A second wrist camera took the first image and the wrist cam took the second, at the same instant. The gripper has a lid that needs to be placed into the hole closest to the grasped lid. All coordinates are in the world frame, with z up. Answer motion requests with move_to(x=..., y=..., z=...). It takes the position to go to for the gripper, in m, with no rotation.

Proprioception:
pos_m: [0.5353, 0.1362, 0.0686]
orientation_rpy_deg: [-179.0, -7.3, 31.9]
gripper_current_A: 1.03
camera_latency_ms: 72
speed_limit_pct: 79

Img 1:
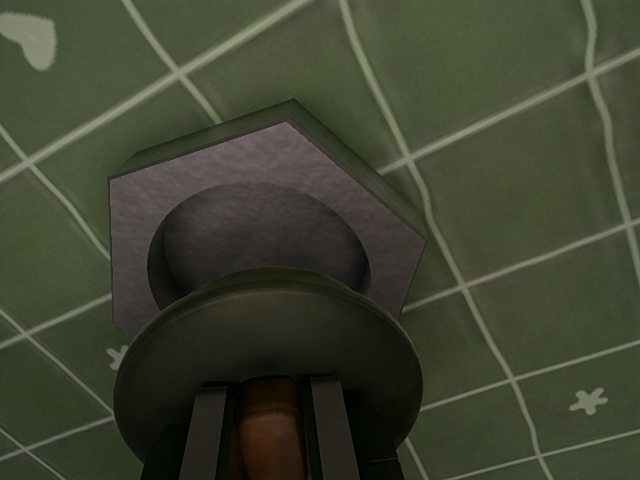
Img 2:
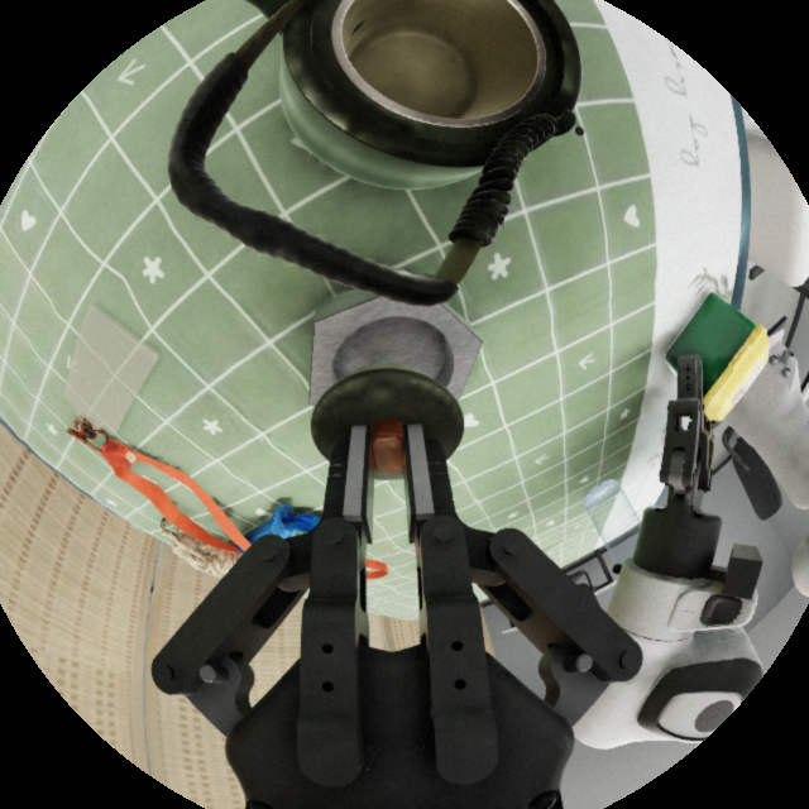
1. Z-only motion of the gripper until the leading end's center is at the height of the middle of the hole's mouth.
move_to(x=0.5353, y=0.1362, z=0.0416)
